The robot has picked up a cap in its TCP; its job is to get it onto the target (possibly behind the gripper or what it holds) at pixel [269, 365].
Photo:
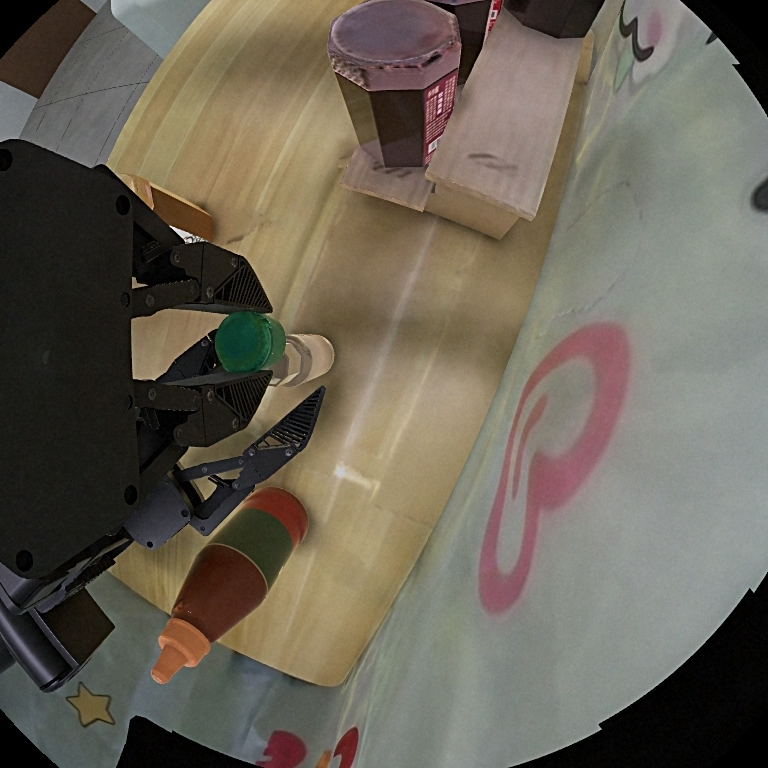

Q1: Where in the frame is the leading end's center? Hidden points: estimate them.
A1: [261, 341]
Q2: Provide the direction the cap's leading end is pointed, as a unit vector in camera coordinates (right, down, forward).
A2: [0.10, -0.13, 0.99]
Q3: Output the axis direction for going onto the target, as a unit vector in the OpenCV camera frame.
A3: [0.09, -0.14, 0.99]
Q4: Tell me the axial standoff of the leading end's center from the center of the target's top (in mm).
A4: 5.4
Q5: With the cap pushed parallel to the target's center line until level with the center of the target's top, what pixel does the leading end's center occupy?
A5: [264, 341]
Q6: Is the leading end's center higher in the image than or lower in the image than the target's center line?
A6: Higher
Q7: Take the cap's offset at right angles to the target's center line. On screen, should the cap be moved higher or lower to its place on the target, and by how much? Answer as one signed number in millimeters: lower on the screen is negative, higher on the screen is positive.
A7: -14.8 mm
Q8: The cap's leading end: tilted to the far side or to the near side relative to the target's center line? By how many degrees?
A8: 0°
